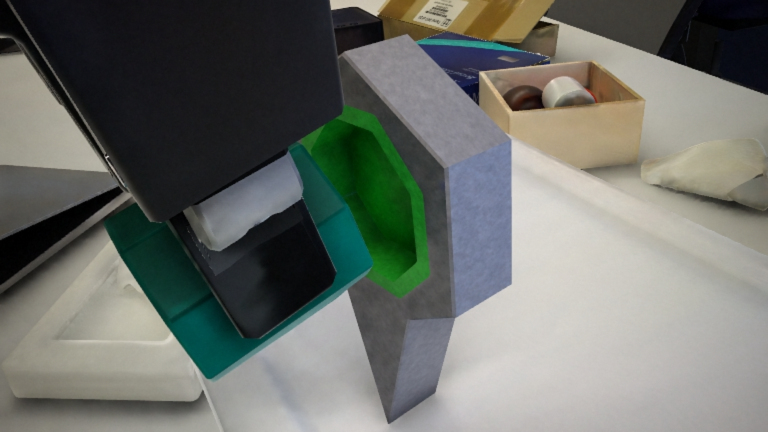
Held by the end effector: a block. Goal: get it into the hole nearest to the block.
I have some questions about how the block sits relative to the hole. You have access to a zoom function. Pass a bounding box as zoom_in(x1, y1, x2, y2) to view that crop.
zoom_in(90, 0, 480, 390)
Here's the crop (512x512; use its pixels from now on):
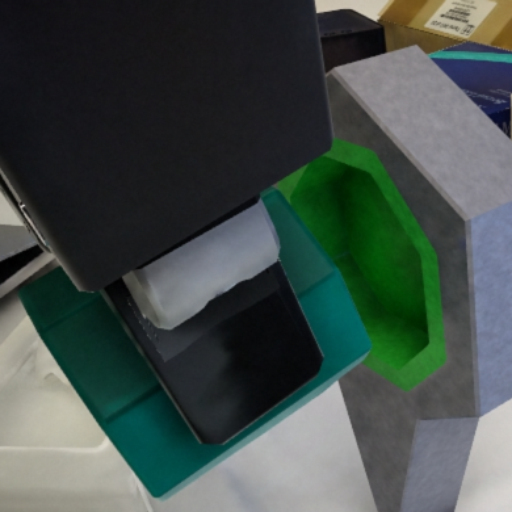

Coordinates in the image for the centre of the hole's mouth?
x=354, y=265

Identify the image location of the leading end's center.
x=301, y=266

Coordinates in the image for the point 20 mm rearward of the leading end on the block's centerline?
x=201, y=331

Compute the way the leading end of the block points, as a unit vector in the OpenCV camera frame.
[0.78, -0.54, 0.32]

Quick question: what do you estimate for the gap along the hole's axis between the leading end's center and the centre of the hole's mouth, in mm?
11.8

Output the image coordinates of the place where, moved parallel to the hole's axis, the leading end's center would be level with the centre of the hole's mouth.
x=356, y=243

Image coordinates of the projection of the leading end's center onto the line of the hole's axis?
x=300, y=288

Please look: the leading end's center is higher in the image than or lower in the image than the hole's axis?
higher

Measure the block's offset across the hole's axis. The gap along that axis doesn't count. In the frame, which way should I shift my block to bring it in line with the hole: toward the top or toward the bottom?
bottom

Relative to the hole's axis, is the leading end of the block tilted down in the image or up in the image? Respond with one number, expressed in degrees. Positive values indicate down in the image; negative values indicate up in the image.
-9.9

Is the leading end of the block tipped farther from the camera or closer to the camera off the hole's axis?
closer

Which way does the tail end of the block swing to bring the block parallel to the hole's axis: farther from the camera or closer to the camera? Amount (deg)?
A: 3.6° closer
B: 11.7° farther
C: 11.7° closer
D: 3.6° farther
C

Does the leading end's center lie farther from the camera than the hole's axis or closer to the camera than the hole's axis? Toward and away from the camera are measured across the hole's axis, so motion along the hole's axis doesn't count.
closer
